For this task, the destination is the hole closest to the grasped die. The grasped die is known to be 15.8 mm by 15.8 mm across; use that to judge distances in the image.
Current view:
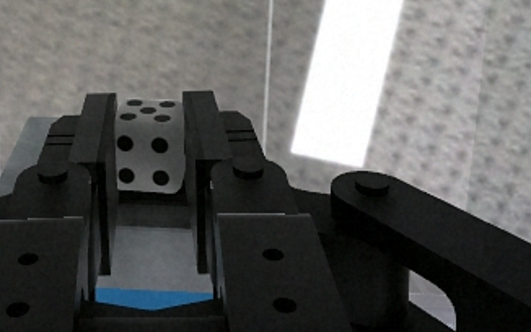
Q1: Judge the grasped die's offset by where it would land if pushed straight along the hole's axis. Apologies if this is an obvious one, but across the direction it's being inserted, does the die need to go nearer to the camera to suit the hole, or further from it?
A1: further

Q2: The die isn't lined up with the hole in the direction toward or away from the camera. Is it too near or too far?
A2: Too near

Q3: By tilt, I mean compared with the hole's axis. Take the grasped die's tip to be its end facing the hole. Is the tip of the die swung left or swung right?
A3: It's swung right.

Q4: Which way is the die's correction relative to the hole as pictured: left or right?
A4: Right

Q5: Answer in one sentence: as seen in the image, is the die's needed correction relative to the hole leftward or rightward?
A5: Its needed correction is rightward.

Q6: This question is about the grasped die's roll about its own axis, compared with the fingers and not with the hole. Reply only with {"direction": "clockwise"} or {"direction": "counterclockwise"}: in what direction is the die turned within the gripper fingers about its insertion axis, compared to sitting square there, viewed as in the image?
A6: {"direction": "clockwise"}

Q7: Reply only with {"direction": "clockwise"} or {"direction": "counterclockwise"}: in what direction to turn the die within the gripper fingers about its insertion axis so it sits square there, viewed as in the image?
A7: {"direction": "counterclockwise"}

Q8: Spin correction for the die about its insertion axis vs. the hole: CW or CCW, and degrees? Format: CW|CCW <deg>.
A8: CCW 9

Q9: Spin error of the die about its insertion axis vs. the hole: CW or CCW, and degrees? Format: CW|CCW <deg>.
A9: CW 9
